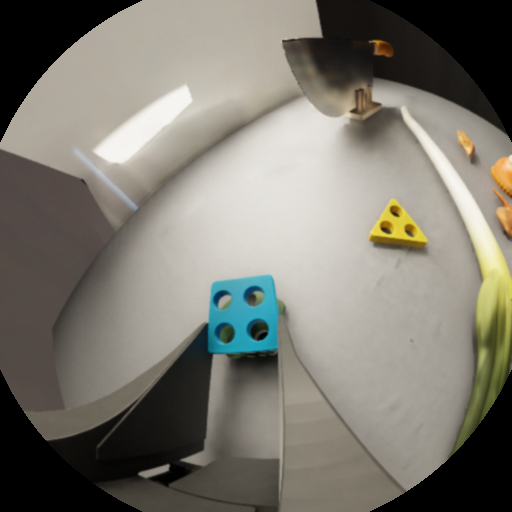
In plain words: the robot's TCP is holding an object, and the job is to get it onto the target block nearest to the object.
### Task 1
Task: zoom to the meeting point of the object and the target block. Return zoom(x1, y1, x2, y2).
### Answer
zoom(150, 220, 310, 380)
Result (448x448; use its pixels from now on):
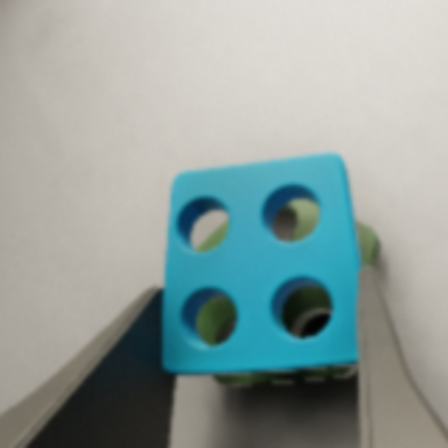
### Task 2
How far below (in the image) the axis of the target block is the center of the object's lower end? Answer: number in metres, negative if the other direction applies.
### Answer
-0.0017
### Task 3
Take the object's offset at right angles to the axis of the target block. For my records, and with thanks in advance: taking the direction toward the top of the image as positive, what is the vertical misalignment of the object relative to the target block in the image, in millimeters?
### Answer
+1.7 mm
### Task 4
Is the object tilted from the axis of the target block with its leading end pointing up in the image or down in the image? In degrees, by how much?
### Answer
1° up
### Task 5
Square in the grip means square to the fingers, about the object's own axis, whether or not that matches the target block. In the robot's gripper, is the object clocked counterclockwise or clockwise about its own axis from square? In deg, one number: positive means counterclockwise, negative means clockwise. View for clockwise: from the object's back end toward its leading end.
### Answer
0
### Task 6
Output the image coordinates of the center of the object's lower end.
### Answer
[265, 269]
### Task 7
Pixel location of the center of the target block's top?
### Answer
[274, 286]
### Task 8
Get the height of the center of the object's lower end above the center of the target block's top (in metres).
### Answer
0.0111
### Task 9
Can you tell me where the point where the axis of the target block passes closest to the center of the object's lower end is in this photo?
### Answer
[258, 277]
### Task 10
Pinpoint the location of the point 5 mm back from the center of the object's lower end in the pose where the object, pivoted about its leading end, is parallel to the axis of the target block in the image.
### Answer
[257, 264]
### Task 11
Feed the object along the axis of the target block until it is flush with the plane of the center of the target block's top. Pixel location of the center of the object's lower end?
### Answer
[281, 279]
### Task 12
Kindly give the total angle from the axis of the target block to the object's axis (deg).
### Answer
4
